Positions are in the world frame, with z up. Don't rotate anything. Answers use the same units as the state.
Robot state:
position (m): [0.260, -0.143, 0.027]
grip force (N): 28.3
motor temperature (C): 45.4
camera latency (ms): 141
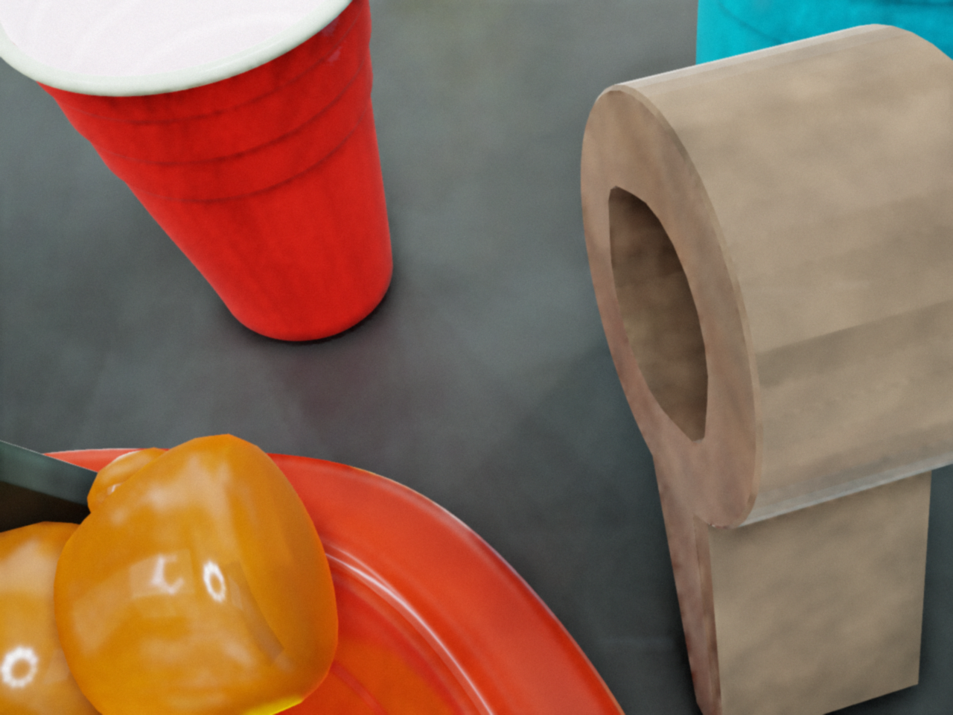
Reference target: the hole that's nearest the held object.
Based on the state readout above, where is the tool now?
[0.260, -0.143, 0.027]
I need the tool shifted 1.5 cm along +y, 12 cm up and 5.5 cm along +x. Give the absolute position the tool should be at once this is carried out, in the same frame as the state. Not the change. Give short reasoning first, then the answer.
Now at [0.260, -0.143, 0.027]
Move by [0.055, 0.015, 0.120]
x: 0.260 + 0.055 = 0.315
y: -0.143 + 0.015 = -0.128
z: 0.027 + 0.120 = 0.147
Answer: [0.315, -0.128, 0.147]
